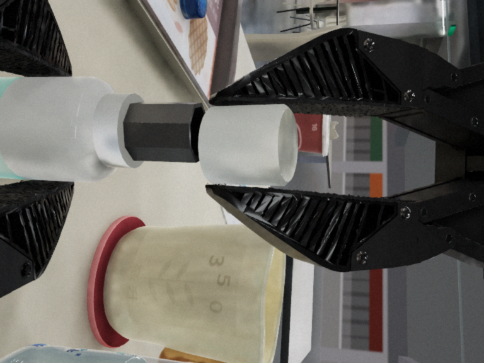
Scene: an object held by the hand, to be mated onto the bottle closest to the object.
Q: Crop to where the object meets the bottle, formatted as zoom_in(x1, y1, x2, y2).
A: zoom_in(130, 40, 300, 210)
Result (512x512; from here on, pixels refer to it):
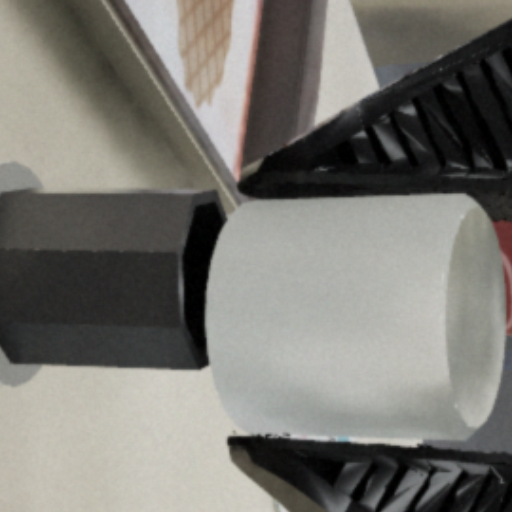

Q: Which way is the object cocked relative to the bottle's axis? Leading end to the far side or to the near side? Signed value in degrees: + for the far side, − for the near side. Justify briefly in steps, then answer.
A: If it were straight, the object would be seen about 74° from end-on
It's seen about 65° from end-on
Its rear end leans 74 - 65 = 9° to the near side, so its leading end points to the far side
Answer: 9

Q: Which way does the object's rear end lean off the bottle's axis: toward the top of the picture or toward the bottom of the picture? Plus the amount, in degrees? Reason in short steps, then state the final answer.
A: Leading end at (258, 318)
20 mm back along its center line: (422, 318)
If it were straight, that would be at (428, 322)
The difference has a component of 4.6 px toward the top of the picture
At about 8.96 px/mm, that's 4.6 / 8.96 = 0.5 mm
Its rear end leans asin(0.5 / 20) = 1° that way, so its leading end points toward the bottom of the picture
Answer: up, 1°
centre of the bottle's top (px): (208, 279)
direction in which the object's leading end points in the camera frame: [-0.93, -0.03, 0.37]
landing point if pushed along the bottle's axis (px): (207, 316)
